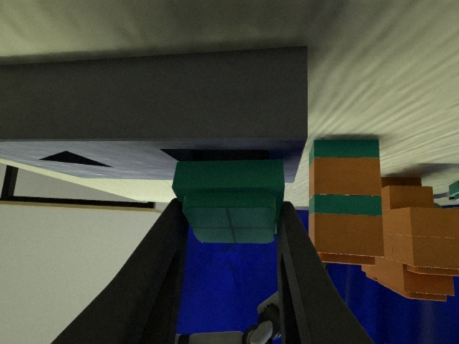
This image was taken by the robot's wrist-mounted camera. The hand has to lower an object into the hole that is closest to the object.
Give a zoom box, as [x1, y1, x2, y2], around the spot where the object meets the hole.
[60, 74, 330, 344]
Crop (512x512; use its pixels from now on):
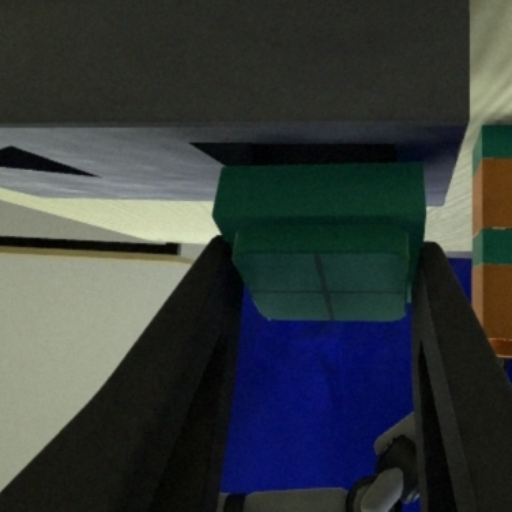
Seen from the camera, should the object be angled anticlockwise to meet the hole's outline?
Yes
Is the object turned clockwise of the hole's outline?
Yes.
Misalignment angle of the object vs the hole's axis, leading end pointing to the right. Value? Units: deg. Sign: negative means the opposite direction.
+1.0
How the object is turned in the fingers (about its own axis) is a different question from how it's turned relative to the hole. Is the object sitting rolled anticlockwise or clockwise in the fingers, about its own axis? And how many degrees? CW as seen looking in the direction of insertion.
3.9° anticlockwise
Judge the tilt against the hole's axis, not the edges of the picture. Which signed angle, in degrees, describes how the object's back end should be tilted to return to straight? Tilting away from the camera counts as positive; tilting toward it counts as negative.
+24.9°
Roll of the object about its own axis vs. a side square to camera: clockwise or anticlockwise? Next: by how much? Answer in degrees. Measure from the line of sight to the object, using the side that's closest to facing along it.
7.3° anticlockwise
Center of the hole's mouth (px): (308, 166)
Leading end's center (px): (329, 217)
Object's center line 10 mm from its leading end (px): (326, 267)
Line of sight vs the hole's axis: 77.6°
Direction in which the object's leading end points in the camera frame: [0.06, -0.81, 0.58]
